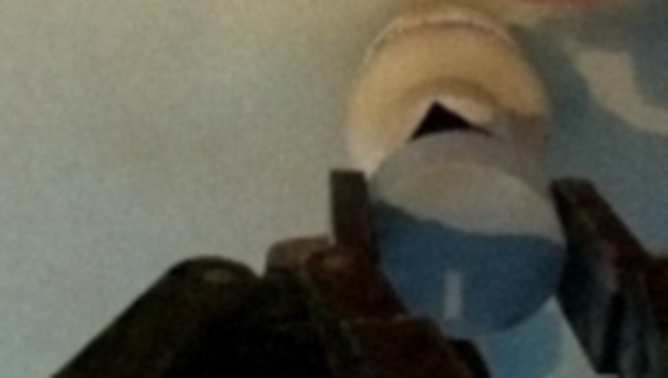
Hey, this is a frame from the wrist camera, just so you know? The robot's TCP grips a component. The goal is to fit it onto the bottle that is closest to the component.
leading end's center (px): [454, 216]
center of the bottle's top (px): [448, 157]
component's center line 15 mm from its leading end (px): [459, 255]
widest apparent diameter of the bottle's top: 129 px
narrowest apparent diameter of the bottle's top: 118 px
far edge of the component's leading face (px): [461, 294]
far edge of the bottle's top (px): [453, 215]
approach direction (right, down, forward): [0.20, -0.28, 0.94]
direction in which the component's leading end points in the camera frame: [0.16, -0.41, 0.90]
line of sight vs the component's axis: 30 degrees
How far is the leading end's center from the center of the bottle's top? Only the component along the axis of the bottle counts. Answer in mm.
Unclear at this size: roughly 15 to 37 mm. A closer look would help.
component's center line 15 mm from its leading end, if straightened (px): [457, 245]
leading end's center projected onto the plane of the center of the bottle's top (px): [449, 166]
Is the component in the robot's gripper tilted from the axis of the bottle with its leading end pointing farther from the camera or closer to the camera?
closer
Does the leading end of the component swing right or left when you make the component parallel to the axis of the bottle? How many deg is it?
right, 1 degree
